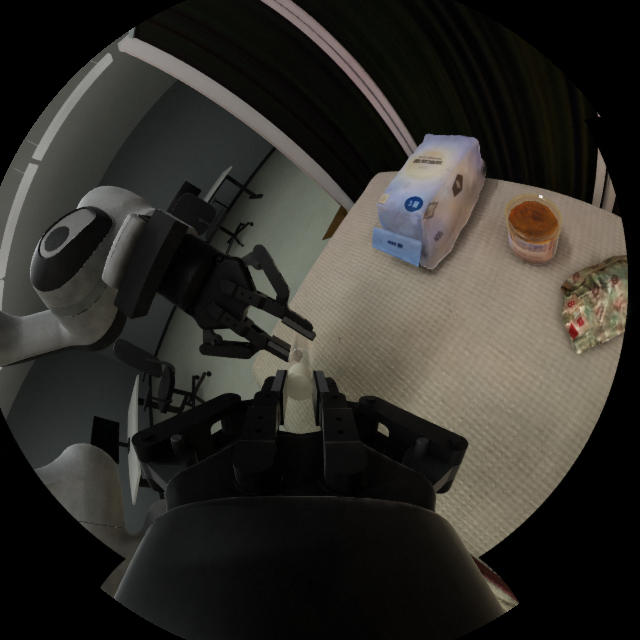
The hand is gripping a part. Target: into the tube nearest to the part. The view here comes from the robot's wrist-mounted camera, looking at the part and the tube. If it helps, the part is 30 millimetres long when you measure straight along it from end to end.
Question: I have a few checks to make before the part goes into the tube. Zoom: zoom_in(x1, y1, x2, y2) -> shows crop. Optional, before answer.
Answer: zoom_in(260, 340, 360, 440)
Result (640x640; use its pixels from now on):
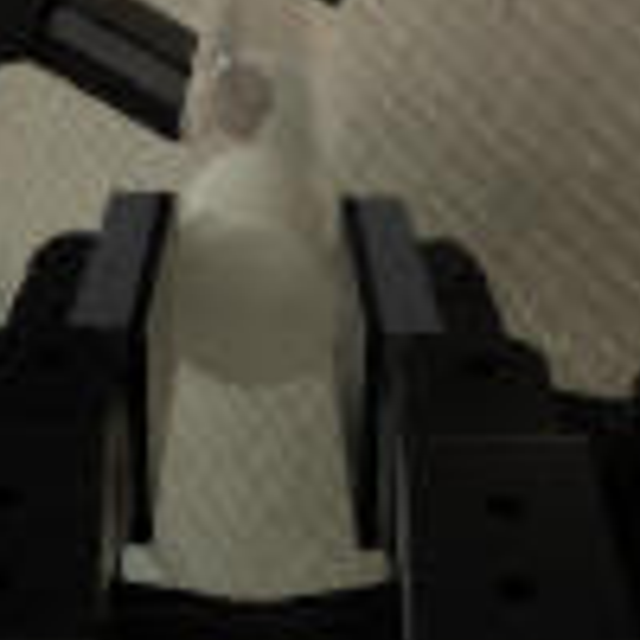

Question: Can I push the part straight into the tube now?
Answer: No. Move the part 0.6 cm to the near side. Then slide it straight in.

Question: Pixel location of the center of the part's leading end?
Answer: [253, 207]

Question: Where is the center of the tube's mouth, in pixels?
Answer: [260, 127]

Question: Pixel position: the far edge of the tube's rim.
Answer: [257, 191]

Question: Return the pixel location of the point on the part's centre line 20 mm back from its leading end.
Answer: [252, 272]

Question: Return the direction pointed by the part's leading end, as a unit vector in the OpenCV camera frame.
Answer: [-0.07, -0.15, 0.99]

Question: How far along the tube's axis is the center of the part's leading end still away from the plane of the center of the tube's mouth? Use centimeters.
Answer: Unclear from this far: about 0 to 2 cm. A closer look would help.

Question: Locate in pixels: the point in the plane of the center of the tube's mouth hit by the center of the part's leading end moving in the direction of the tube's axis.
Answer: [255, 174]

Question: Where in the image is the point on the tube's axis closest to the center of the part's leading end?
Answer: [259, 158]

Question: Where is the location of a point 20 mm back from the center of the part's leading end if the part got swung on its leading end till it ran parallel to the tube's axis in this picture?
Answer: [250, 272]

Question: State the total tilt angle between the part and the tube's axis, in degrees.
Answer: 1
